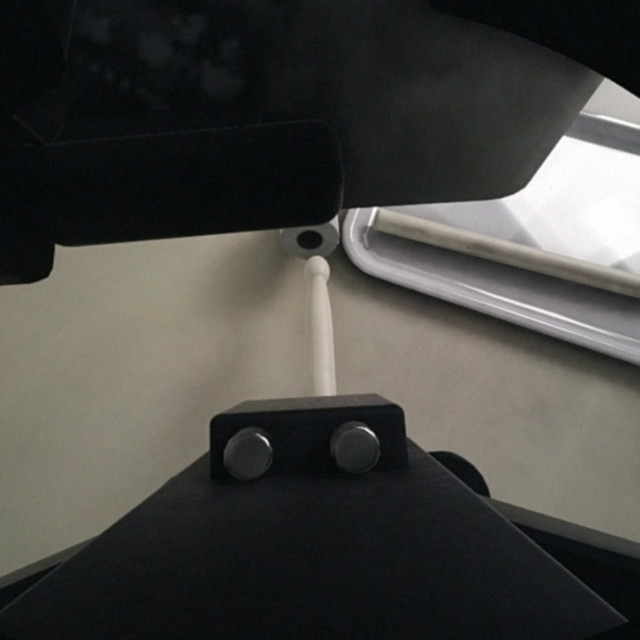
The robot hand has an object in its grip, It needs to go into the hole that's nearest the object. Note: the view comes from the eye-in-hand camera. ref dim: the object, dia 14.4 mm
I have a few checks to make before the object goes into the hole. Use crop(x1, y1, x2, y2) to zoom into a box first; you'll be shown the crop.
crop(250, 190, 390, 330)
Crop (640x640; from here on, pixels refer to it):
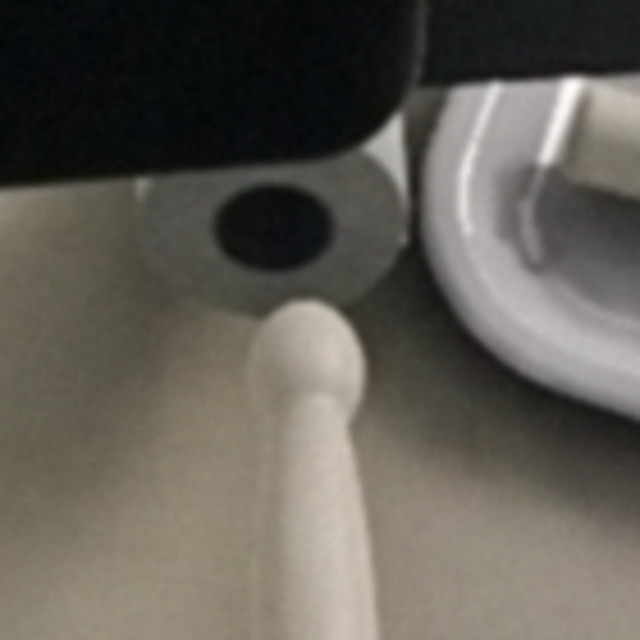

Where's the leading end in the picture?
(304, 312)

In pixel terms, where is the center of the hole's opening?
(273, 229)

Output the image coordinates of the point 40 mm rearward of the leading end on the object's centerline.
(312, 580)

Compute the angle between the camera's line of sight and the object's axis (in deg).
48.8°

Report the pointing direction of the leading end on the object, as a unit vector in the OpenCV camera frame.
[-0.03, -0.86, 0.50]

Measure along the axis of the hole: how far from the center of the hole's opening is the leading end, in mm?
14.5 mm

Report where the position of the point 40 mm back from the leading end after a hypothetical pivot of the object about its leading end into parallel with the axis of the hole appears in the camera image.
(314, 579)

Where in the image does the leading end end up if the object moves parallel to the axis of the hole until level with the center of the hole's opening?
(300, 230)

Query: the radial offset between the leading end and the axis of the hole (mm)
3.6 mm
